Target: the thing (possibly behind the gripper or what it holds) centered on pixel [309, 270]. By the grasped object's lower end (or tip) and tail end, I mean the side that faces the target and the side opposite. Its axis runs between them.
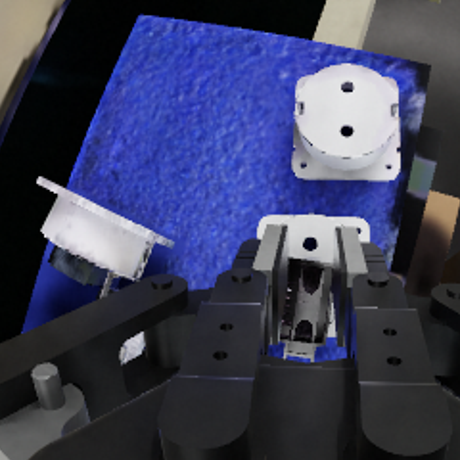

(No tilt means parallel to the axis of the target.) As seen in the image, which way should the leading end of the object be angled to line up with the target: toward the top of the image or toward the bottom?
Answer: bottom
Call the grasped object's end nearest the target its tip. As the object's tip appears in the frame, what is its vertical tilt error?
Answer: Tip tilted up
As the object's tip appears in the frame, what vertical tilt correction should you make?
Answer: Tip tilted down
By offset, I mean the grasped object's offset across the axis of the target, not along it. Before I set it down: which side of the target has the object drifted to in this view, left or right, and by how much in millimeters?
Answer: Left, 1.1 millimeters
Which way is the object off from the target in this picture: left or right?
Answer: left
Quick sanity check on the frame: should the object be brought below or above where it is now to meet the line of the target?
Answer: Above
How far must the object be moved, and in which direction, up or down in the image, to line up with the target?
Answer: 12.6 mm up
